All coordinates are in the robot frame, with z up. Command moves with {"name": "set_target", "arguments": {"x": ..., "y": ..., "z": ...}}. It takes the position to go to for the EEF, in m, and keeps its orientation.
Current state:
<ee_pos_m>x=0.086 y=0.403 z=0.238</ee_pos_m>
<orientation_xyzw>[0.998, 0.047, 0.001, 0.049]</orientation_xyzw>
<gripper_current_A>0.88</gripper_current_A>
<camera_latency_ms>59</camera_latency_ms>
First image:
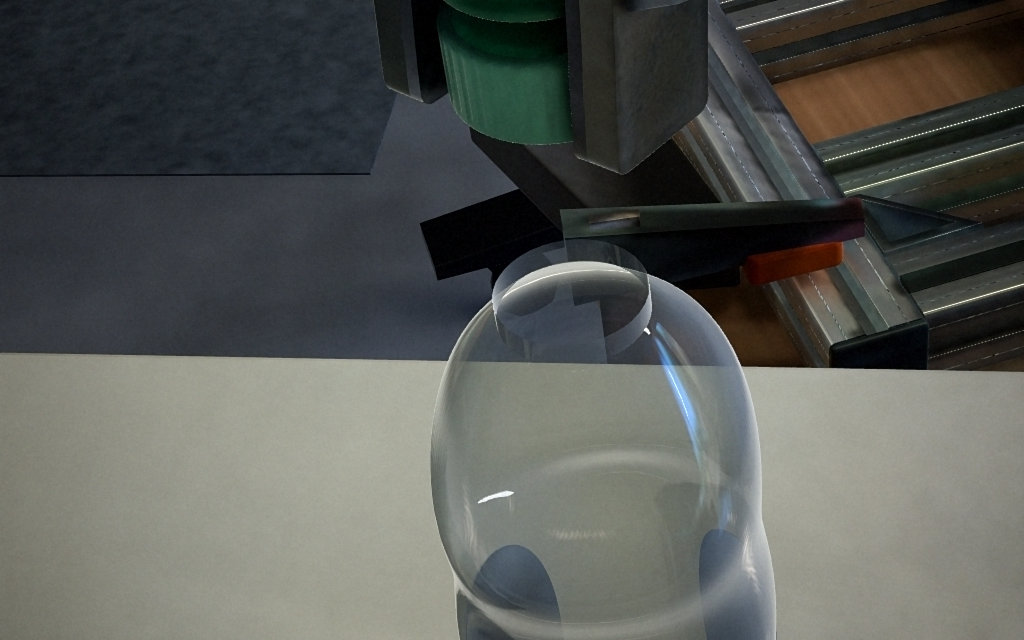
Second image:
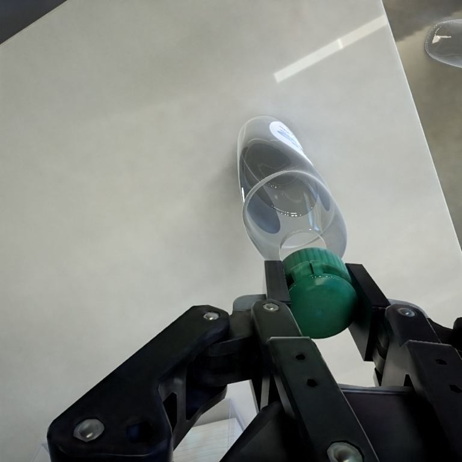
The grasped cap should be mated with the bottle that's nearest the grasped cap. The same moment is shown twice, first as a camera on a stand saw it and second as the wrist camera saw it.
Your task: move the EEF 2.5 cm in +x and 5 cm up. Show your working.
Now at x=0.086 y=0.403 z=0.238
Move by x=0.025 y=0.000 z=0.050
x: 0.086 + 0.025 = 0.111
y: 0.403 + 0.000 = 0.403
z: 0.238 + 0.050 = 0.288
Answer: {"name": "set_target", "arguments": {"x": 0.111, "y": 0.403, "z": 0.288}}
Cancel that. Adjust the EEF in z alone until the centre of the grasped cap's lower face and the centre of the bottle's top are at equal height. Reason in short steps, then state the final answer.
Now at x=0.086 y=0.403 z=0.238
Move by x=0.000 y=0.000 z=-0.038
x: 0.086 + 0.000 = 0.086
y: 0.403 + 0.000 = 0.403
z: 0.238 - 0.038 = 0.200
Answer: {"name": "set_target", "arguments": {"x": 0.086, "y": 0.403, "z": 0.200}}
